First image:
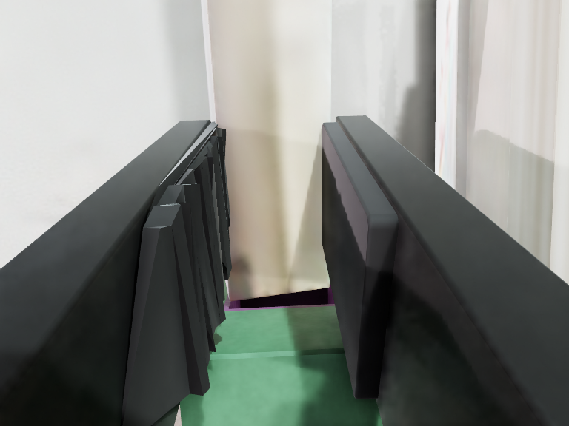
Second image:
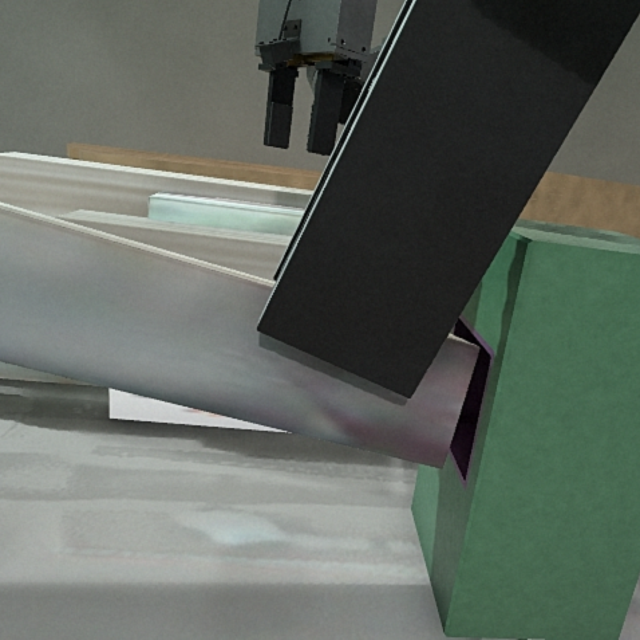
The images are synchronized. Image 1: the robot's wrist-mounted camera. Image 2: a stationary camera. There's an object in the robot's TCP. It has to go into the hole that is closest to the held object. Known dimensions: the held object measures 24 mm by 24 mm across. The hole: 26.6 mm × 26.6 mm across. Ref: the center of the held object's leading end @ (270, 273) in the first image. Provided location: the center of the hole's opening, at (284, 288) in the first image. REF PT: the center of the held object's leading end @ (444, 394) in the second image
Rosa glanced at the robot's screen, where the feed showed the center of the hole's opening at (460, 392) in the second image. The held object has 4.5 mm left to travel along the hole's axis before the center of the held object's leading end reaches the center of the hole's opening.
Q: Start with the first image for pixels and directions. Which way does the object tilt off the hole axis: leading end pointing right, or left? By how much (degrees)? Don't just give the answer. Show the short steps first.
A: Leading end at (270, 273)
50 mm back along its center line: (263, 70)
If it were straight, that would be at (262, 76)
The difference has a component of 1.5 px right
At about 4.23 px/mm, that's 1.5 / 4.23 = 0.4 mm
Its rear end leans asin(0.4 / 50) = 0° that way
Answer: 0°

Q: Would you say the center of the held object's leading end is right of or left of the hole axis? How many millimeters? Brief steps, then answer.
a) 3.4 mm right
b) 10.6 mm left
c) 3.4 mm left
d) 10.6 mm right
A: Leading end at (270, 273), hole at (284, 288)
Gap along the axis ≈ 4.5 mm
Pushed straight in, it lands at (271, 290)
Its miss has a component of 12.8 px left
Scale that way ≈ 3.78 px/mm
Offset = 12.8 / 3.78 = 3.4 mm
Answer: c

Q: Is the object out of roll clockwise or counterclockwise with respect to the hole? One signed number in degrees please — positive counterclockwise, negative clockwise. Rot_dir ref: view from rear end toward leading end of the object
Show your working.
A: Across its leading end, its midline runs from (224, 279) to (314, 268)
Matched to the hole, that would run from (225, 275) to (316, 271)
So it's rolled about 12° counterclockwise
Answer: 12

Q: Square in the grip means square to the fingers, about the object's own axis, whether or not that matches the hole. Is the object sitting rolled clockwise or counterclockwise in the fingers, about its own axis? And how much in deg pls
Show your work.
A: Across its leading end, its midline runs from (224, 279) to (314, 268)
Square in the fingers, that would run from (225, 274) to (316, 272)
So it's rolled about 13° counterclockwise
Answer: 13° counterclockwise

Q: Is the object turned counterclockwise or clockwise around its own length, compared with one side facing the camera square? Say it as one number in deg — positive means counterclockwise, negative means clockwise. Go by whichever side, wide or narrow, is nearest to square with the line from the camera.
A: 11

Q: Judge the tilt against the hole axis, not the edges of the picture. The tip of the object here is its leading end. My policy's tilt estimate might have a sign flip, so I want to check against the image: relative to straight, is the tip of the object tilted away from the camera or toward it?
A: The tip is tilted away from the camera.

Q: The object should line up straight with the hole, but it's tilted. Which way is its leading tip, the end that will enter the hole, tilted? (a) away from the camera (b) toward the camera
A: a

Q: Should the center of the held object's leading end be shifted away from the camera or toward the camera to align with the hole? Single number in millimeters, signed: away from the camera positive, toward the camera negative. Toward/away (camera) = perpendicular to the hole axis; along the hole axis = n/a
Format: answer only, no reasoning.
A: 0.7

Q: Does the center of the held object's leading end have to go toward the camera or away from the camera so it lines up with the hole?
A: Away
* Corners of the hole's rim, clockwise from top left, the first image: (238, 277), (327, 273), (343, 303), (228, 309)
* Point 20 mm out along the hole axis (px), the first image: (281, 213)
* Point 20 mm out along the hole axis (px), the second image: (368, 384)
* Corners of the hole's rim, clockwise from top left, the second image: (456, 315), (491, 356), (465, 482), (437, 419)
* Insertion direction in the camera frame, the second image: [0.99, 0.10, 0.14]
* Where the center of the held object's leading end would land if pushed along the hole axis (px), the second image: (465, 396)
